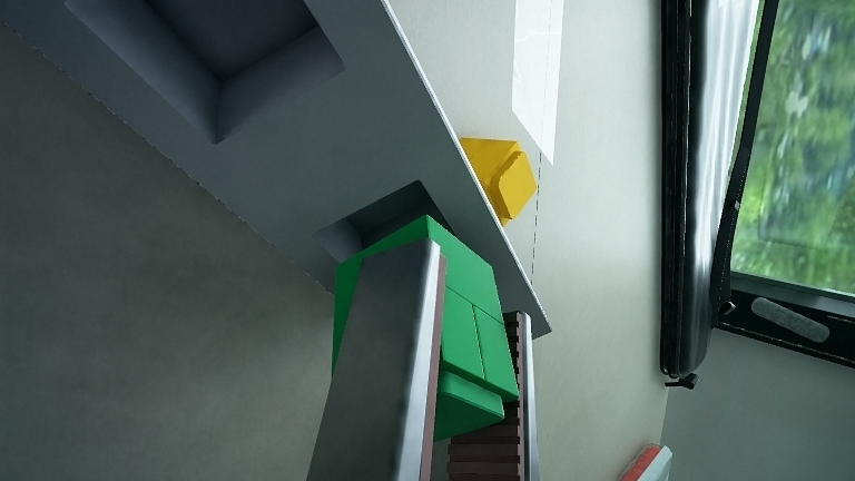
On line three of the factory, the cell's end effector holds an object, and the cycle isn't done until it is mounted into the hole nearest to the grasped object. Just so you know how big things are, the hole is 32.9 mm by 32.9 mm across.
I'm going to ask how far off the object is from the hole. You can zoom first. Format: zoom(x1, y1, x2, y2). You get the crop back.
zoom(190, 40, 520, 370)
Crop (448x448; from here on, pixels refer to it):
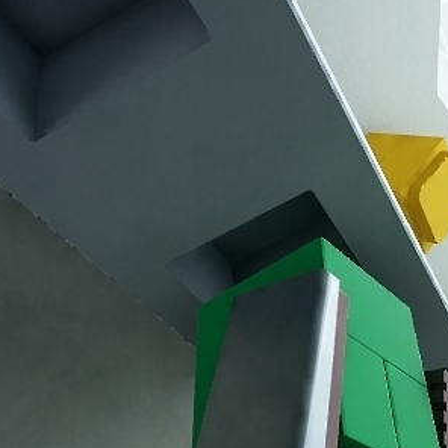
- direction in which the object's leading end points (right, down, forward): [-0.09, -0.78, 0.62]
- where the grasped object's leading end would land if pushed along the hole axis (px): (298, 281)
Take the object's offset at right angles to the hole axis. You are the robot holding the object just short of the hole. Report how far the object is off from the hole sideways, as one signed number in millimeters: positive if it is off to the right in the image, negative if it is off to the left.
+4.7 mm
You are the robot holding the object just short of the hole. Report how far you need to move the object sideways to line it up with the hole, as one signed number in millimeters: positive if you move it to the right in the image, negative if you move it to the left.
-4.7 mm
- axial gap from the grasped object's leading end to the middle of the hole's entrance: 7.6 mm
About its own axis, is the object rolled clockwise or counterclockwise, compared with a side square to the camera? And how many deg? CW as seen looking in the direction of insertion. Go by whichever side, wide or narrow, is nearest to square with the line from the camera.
35 deg counterclockwise
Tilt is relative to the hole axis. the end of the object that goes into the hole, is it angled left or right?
right
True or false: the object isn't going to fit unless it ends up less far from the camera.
True
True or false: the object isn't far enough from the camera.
False
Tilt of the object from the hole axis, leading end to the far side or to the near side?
near side
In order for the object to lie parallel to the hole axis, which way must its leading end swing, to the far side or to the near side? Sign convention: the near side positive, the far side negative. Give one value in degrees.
-3
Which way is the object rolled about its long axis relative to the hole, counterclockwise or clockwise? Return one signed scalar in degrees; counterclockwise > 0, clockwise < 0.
14
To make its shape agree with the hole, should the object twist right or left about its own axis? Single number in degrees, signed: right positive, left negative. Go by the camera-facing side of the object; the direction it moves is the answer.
14
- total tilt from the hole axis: 9 deg
